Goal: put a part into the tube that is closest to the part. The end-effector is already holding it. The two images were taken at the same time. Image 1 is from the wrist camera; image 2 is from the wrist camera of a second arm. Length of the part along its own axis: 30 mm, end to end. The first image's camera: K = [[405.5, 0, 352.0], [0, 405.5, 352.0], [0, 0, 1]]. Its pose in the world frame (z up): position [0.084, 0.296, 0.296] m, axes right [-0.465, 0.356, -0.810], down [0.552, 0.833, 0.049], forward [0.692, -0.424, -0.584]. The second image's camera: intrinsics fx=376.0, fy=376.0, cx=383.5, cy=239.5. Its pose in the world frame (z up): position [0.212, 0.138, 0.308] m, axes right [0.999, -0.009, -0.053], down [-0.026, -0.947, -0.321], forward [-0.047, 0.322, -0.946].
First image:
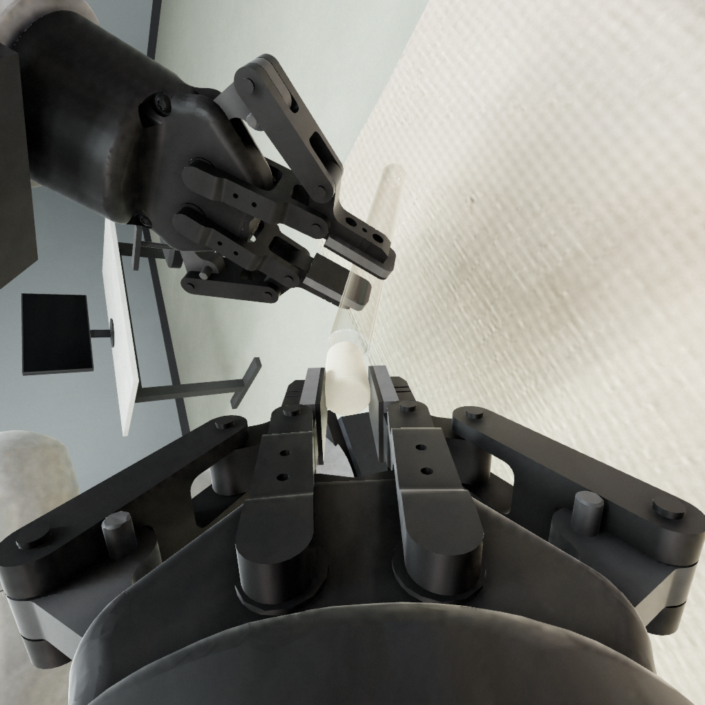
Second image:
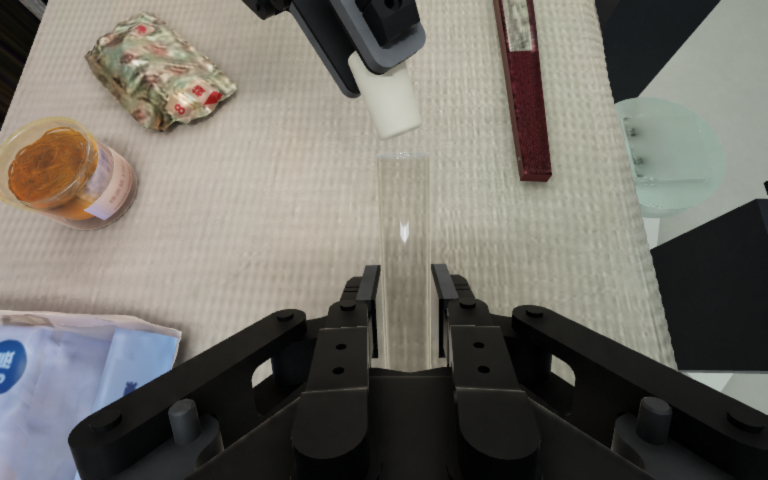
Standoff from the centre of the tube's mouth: 7.0 mm

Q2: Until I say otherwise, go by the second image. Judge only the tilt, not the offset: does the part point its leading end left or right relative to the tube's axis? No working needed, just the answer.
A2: Right

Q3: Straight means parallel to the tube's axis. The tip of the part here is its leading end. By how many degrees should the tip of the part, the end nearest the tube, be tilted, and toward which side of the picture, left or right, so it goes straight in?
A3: 18° to the left
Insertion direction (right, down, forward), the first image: [0.18, -0.71, 0.68]
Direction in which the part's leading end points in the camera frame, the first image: [-0.04, -0.53, 0.84]
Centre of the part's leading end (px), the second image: [401, 133]
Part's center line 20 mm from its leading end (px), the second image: [382, 78]

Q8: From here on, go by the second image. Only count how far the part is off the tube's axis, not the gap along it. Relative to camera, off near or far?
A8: Near

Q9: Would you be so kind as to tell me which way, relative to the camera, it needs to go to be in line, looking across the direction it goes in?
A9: Away from the camera

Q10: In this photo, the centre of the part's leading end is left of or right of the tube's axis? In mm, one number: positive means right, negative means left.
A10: -0.3

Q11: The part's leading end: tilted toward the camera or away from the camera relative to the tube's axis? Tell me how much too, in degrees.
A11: Toward, 5 degrees

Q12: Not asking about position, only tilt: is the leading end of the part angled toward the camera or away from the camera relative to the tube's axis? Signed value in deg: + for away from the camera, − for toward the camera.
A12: -5
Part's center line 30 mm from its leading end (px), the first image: [346, 397]
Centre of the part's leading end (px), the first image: [344, 356]
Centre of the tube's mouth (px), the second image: [402, 153]
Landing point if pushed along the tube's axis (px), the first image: [347, 345]
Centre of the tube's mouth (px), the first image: [348, 346]
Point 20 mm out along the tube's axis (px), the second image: [401, 95]
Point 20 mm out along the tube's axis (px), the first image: [340, 378]
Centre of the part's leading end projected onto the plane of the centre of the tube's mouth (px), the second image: [402, 153]
